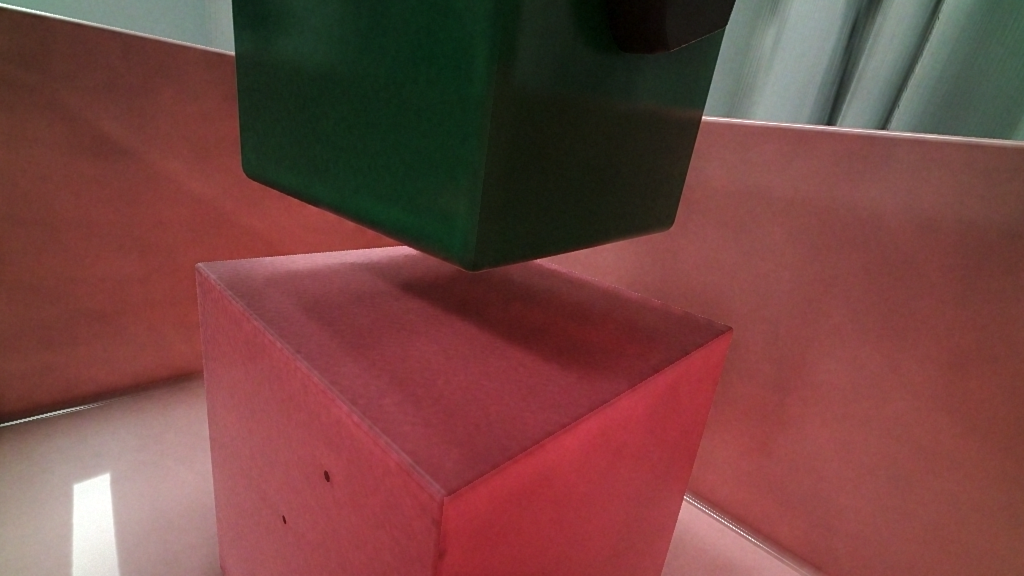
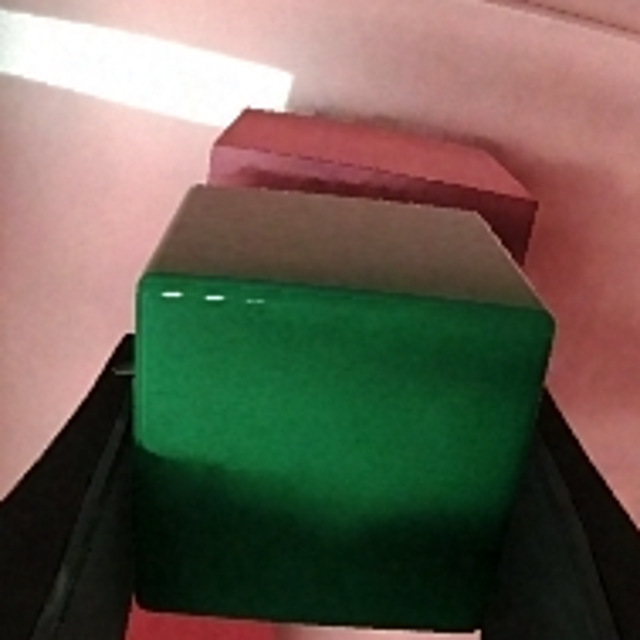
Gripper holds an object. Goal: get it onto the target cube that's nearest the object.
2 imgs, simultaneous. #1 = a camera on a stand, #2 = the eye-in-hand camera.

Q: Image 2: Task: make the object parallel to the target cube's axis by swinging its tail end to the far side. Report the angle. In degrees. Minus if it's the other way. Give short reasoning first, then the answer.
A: If it were straight, the object would be seen about 20° from end-on
It's seen about 22° from end-on
Its tail end leans 22 - 20 = 2° to the far side, so its leading end points to the near side
Final answer: -2
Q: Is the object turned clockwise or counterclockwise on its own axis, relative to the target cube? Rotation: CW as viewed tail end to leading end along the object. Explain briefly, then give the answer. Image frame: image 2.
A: Across its leading end, its midline runs from (181, 319) to (459, 344)
Matched to the target cube, that would run from (182, 310) to (457, 352)
So it's rolled about 4° counterclockwise
Final answer: counterclockwise
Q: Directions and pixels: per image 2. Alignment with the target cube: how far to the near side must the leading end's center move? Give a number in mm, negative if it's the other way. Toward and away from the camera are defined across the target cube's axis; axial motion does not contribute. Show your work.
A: Image 2: leading end at (321, 330), target cube at (349, 324)
Image 1: leading end at (469, 208), target cube at (473, 294)
Let g be the gap along the axis, d the offset away from image 2's camera, and s the offset to the right in image 2
s ≈ -4.9 mm
In image 2 it looks 0.7 mm out along the axis: 0.34 g + 0.94 d + 0.04 s = 0.7
In image 1 it looks 13.3 mm out along the axis: 0.95 g - 0.27 d - 0.18 s = 13.3
Solving: g = 12.1 mm, d = -3.4 mm
Final answer: -3.4
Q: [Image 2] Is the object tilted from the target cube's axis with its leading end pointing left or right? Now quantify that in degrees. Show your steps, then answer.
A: Leading end at (321, 330)
30 mm back along its center line: (326, 410)
If it were straight, that would be at (322, 404)
The difference has a component of 4.1 px right
At about 7.08 px/mm, that's 4.1 / 7.08 = 0.6 mm
Its tail end leans asin(0.6 / 30) = 1° that way, so its leading end points left
Final answer: 1° left
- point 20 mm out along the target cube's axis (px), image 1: (490, 160)
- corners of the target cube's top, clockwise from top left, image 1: (188, 258), (481, 238), (737, 327), (445, 497)
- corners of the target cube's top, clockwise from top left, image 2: (210, 140), (541, 199), (466, 485), (173, 440)
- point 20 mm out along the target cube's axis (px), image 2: (352, 365)
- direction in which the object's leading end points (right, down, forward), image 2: [0.00, -0.48, 0.88]
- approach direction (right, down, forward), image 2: [0.02, -0.45, 0.89]
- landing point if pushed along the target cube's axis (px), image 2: (321, 308)
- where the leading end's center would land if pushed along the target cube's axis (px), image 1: (461, 282)
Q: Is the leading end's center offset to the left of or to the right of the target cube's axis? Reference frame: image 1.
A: left
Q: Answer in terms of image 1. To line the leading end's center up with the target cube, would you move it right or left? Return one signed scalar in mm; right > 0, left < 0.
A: 2.2
